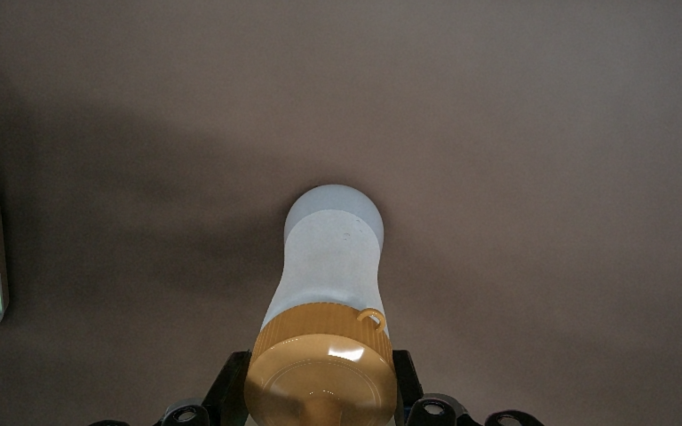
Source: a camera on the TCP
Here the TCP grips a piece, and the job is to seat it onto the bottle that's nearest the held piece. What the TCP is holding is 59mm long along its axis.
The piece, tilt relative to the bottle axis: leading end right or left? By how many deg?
left, 1°
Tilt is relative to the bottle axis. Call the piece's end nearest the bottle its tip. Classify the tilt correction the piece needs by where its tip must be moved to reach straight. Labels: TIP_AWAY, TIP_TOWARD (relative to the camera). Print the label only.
TIP_AWAY
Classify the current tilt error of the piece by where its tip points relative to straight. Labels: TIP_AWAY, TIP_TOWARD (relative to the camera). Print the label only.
TIP_TOWARD
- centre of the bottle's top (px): (323, 353)
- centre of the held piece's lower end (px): (323, 360)
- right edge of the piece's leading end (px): (392, 364)
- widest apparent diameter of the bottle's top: 127 px
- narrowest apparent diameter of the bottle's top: 107 px
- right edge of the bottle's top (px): (387, 358)
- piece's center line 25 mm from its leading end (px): (320, 415)
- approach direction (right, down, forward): [0.02, -0.31, 0.95]
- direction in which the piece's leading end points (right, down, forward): [0.00, -0.38, 0.93]
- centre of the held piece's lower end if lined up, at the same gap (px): (322, 360)
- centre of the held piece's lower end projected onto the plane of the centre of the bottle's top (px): (324, 353)
